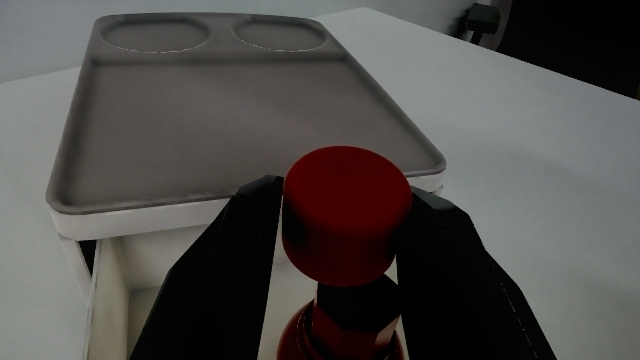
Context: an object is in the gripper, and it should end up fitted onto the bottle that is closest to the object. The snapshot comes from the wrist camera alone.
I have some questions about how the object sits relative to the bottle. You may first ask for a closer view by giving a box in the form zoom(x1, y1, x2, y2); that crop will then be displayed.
zoom(190, 110, 440, 360)
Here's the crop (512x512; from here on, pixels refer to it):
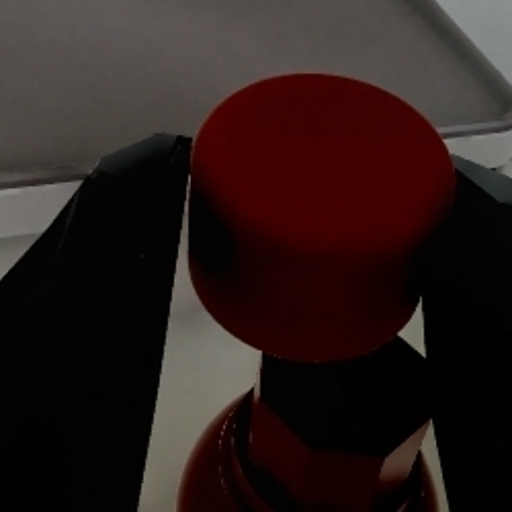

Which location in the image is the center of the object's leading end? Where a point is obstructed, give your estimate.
[305, 260]

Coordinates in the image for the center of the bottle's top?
[345, 375]

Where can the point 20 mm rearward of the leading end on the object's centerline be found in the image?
[326, 149]

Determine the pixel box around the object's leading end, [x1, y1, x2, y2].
[188, 175, 422, 364]

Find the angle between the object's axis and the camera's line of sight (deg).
39 deg

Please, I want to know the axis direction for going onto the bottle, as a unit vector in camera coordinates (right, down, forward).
[-0.11, 0.78, 0.61]

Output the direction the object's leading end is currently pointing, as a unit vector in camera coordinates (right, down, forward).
[-0.08, 0.72, 0.69]

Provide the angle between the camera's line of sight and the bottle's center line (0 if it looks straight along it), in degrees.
38 deg

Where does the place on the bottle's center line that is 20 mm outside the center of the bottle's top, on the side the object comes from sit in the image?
[373, 276]

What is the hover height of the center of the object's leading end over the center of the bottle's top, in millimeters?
17 mm

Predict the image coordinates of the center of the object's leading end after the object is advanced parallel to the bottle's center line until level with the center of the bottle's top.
[288, 342]

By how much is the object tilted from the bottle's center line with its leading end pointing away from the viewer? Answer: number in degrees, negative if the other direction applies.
6

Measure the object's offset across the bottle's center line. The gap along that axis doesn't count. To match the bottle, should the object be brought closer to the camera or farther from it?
Closer

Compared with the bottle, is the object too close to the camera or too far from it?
Too far

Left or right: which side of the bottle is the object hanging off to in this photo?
left

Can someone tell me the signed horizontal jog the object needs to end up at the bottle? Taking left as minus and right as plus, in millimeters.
+9 mm
